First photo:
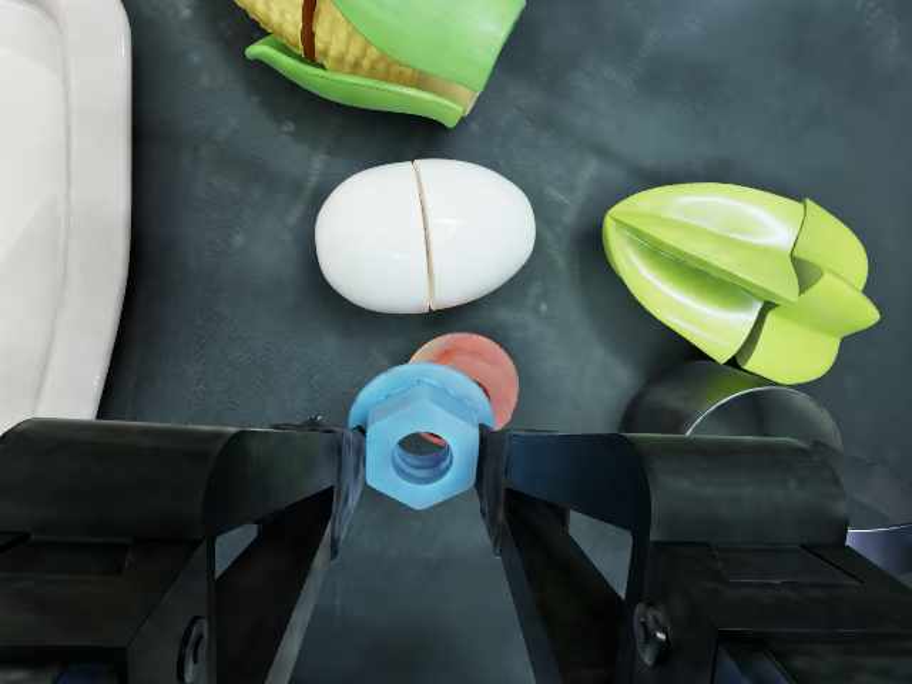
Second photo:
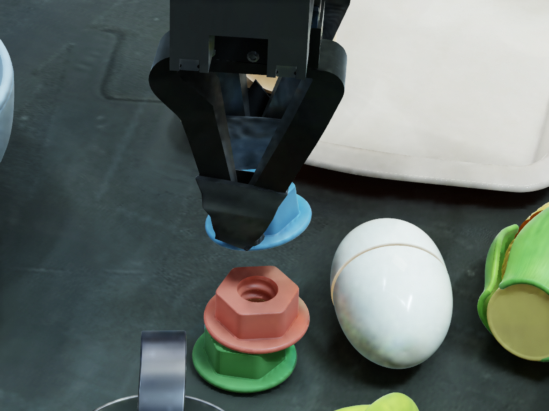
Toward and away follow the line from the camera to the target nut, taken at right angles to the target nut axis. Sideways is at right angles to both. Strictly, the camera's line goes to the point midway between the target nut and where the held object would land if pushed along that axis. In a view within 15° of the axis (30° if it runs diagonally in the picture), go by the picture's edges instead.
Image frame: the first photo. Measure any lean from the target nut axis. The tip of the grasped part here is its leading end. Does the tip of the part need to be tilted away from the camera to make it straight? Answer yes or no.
yes
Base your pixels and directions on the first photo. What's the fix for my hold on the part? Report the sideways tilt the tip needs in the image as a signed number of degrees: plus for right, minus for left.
-7°
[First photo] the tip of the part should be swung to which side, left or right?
left
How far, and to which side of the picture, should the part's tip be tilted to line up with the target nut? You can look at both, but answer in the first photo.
7° to the left
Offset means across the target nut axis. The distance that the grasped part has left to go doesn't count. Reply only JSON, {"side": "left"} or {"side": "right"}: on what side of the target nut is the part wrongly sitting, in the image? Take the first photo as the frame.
{"side": "left"}
